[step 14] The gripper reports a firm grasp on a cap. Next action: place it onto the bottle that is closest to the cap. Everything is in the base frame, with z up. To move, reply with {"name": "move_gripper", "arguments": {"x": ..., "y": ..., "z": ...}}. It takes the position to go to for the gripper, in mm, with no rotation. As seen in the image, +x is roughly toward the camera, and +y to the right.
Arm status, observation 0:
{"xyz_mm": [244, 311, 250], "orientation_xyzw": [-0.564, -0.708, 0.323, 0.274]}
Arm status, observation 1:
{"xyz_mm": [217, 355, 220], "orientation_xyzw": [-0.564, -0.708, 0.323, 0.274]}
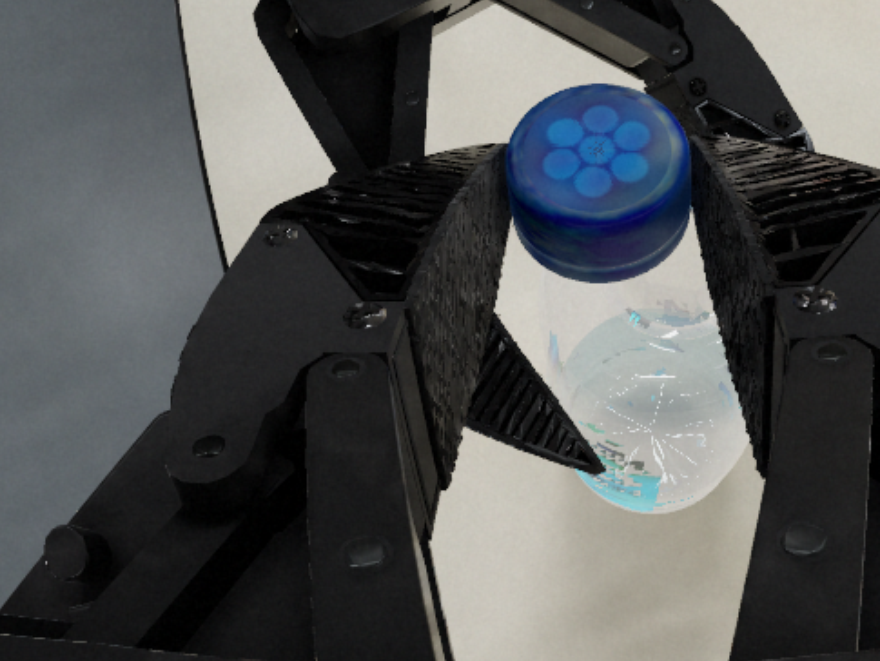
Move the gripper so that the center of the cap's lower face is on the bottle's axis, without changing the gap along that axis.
{"name": "move_gripper", "arguments": {"x": 215, "y": 369, "z": 220}}
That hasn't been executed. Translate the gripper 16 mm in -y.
{"name": "move_gripper", "arguments": {"x": 217, "y": 339, "z": 220}}
